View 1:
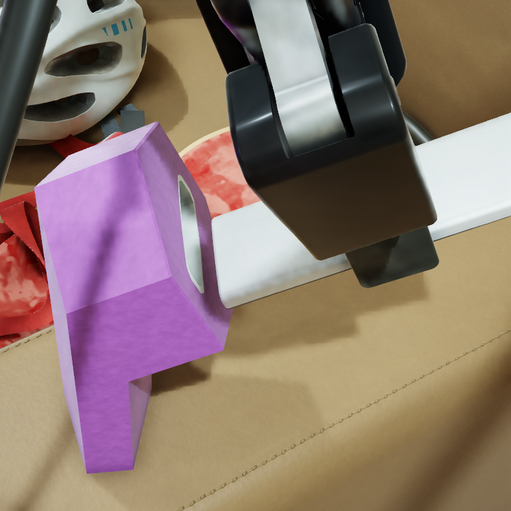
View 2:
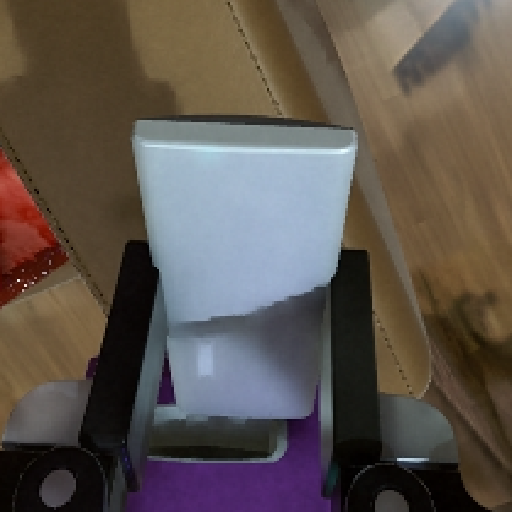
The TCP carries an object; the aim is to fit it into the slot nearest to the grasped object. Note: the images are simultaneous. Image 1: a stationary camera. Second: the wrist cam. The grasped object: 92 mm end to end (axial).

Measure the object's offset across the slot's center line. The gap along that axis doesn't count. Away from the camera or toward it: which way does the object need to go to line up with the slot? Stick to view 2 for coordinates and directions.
toward

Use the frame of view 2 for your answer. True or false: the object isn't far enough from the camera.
False

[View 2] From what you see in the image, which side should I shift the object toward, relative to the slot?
The left

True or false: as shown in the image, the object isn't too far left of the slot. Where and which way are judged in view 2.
True

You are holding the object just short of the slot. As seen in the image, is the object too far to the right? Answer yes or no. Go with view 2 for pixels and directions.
Yes
